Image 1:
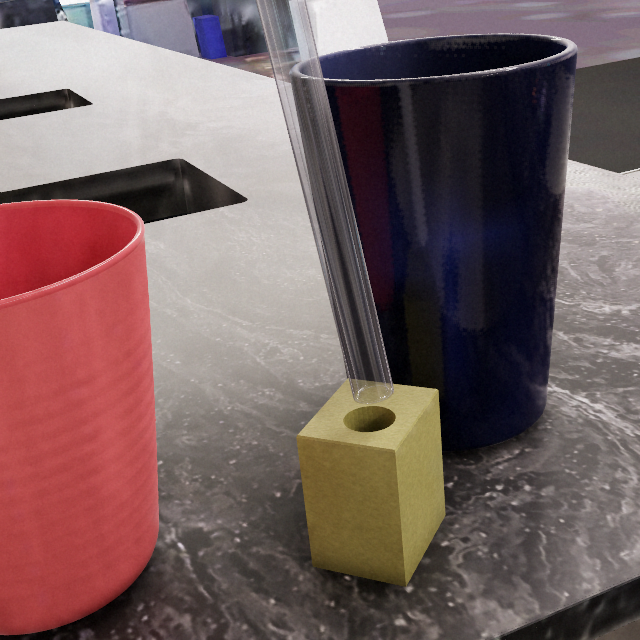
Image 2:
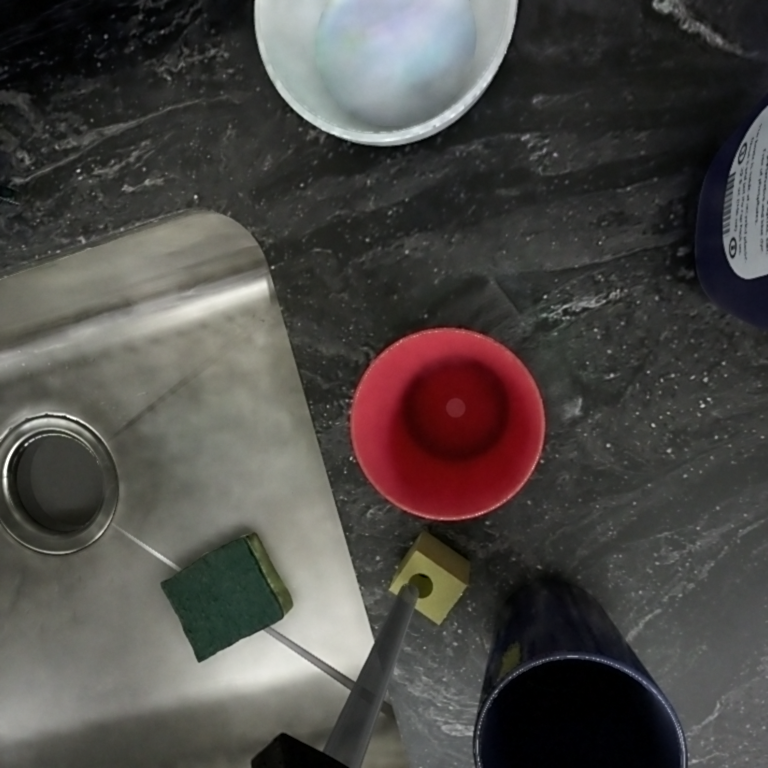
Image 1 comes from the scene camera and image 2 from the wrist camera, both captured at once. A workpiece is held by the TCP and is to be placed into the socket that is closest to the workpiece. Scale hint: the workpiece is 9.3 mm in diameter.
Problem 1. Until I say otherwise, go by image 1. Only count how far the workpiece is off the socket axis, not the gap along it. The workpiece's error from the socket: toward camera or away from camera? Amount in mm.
Toward camera, 4.4 mm.
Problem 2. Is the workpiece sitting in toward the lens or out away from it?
in
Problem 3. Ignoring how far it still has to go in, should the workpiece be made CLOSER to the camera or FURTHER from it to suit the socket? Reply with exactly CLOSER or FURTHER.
FURTHER
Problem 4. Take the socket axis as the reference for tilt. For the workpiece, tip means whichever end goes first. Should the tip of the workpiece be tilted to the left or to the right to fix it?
The tip should be tilted to the left.
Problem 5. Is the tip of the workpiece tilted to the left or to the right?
The tip is tilted to the right.
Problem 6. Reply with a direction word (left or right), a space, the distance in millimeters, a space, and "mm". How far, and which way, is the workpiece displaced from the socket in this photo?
right 1.5 mm
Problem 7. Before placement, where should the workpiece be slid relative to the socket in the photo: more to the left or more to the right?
It should be slid more to the left.
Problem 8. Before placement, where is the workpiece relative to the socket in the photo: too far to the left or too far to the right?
It's too far to the right.
